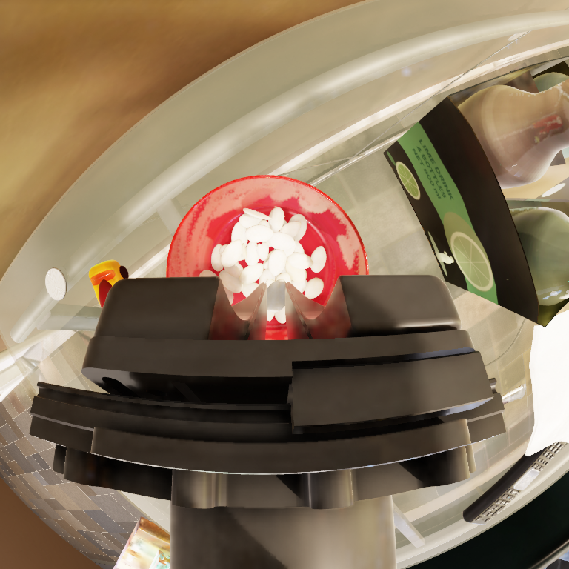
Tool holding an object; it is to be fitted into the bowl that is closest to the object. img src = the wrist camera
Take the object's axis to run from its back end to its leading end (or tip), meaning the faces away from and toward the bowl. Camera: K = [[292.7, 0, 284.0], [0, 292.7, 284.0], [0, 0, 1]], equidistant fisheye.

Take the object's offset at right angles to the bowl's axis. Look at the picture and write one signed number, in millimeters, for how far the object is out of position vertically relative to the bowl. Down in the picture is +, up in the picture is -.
+6.8 mm

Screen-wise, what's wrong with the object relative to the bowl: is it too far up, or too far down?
It's too far down on the screen.

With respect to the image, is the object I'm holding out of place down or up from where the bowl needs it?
down

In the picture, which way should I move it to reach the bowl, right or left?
left

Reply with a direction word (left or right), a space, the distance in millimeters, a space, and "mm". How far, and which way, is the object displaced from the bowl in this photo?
right 7.6 mm
